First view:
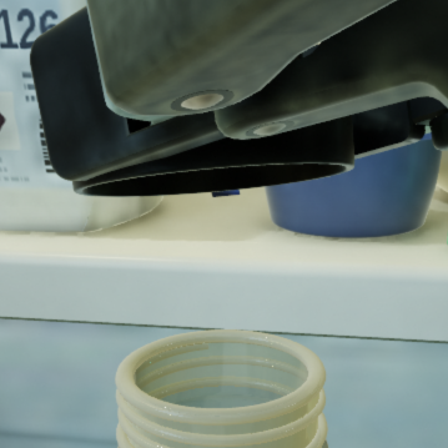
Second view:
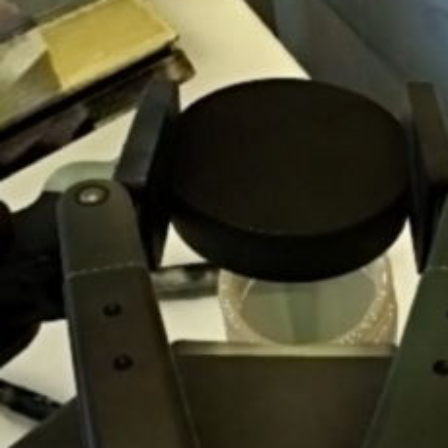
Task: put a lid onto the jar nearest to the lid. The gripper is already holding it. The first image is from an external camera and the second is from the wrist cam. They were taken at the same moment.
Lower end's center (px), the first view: (216, 182)
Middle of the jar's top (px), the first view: (221, 364)
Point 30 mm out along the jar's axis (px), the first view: (216, 220)
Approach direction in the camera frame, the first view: [0.01, 0.91, 0.42]
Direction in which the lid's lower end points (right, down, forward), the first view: [0.09, 0.98, 0.20]
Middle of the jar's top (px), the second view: (303, 278)
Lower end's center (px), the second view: (287, 193)
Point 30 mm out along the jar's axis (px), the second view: (290, 212)
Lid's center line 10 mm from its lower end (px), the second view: (288, 157)
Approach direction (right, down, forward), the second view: [0.12, 0.73, 0.67]
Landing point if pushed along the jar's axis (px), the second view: (304, 278)
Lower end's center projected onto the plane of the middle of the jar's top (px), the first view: (221, 364)

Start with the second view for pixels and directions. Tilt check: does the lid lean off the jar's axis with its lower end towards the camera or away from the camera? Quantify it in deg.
10.7° towards

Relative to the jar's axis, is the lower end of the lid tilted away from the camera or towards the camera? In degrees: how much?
10.7° towards

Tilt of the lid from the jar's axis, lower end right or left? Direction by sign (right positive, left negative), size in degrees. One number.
-9.2

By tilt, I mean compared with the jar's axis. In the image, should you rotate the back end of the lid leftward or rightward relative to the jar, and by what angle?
Leftward, 9.2°
